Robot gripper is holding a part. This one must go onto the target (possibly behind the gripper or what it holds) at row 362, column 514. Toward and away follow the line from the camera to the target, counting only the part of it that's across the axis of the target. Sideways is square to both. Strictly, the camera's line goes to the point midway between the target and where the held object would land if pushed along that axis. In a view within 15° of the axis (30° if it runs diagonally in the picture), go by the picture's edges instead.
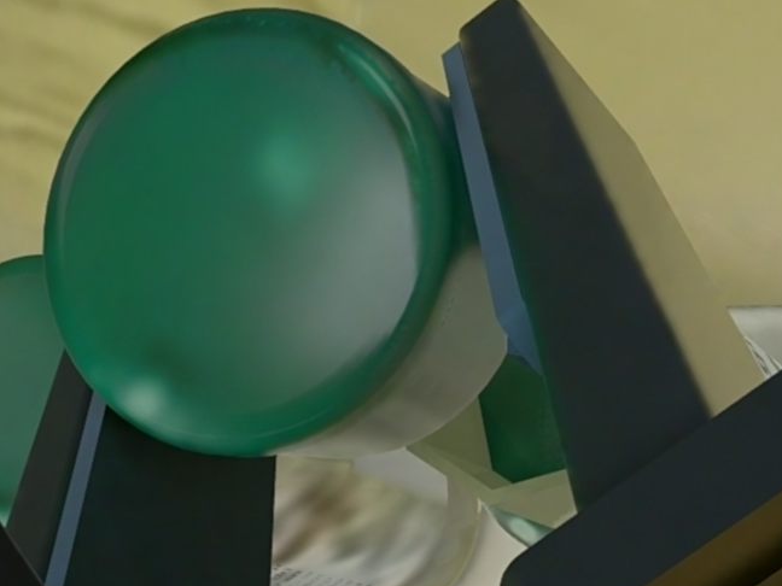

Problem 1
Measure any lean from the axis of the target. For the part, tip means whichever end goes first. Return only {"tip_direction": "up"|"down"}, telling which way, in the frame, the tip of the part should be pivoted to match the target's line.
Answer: {"tip_direction": "down"}

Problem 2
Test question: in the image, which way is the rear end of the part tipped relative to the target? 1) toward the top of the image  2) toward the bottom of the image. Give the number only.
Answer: 2

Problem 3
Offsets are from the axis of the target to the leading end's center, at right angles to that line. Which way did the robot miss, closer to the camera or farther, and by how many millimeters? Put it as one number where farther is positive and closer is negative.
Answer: +4.9 mm

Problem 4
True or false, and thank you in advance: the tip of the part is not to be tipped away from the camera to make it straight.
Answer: True

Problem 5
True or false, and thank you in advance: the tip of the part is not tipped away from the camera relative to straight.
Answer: False

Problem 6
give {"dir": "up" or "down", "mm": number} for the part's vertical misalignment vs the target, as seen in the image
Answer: {"dir": "up", "mm": 0.7}
